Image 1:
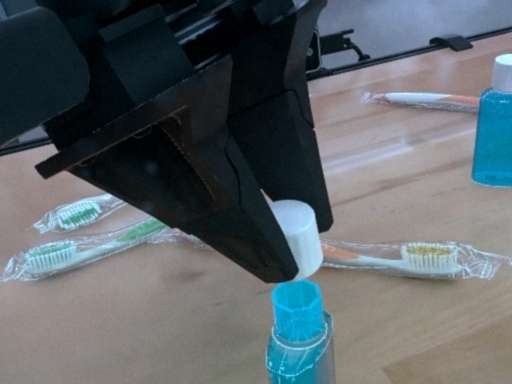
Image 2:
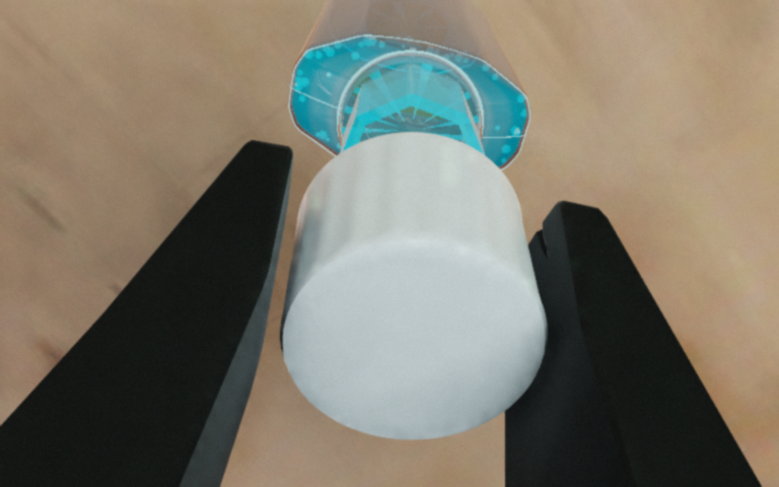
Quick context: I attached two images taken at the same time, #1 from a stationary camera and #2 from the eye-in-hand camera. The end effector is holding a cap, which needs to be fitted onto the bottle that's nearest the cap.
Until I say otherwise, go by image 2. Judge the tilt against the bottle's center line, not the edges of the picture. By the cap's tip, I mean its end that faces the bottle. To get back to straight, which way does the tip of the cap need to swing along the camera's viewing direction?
Away from the camera
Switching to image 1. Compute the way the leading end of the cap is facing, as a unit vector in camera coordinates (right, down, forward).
[0.19, 0.85, 0.49]
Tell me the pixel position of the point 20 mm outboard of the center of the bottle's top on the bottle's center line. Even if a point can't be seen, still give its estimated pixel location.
(292, 248)
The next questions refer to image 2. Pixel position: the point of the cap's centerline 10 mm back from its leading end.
(411, 291)
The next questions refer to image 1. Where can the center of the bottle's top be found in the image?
(296, 294)
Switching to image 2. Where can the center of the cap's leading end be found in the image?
(409, 233)
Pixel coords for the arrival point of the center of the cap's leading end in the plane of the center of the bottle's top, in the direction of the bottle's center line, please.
(408, 179)
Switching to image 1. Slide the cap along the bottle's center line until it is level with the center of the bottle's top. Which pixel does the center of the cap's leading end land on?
(292, 293)
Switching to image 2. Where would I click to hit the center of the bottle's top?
(412, 167)
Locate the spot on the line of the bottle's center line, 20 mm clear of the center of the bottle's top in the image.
(414, 246)
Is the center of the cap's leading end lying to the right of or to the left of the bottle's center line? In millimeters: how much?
0 mm
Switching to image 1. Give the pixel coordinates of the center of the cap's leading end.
(289, 261)
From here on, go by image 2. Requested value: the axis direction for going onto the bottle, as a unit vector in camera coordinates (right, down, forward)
[0.02, -0.47, 0.88]
